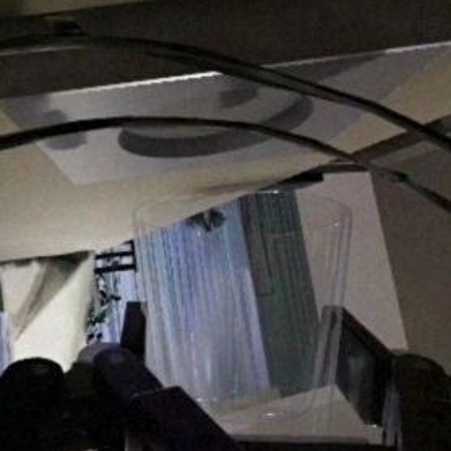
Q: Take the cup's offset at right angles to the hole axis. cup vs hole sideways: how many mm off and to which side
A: 3.3 mm, right

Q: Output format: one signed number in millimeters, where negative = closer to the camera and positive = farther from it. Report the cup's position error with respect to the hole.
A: -14.6

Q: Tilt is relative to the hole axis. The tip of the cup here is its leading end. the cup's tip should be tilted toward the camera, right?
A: yes

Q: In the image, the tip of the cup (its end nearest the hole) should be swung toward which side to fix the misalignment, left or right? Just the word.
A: left
